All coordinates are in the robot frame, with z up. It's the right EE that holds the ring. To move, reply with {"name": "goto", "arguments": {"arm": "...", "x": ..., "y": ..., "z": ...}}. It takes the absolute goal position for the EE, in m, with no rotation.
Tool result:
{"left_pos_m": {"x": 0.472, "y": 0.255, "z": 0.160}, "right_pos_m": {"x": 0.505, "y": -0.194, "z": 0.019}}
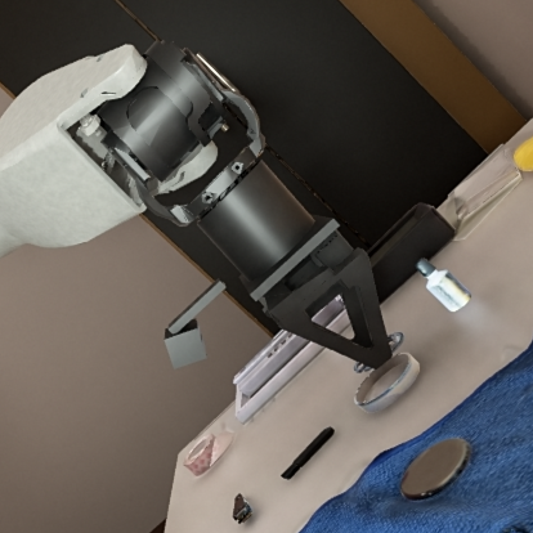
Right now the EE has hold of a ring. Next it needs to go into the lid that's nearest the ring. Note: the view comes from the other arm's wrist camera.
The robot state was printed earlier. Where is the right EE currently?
{"x": 0.505, "y": -0.194, "z": 0.019}
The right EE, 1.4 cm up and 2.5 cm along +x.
{"name": "goto", "arguments": {"arm": "right", "x": 0.530, "y": -0.194, "z": 0.033}}
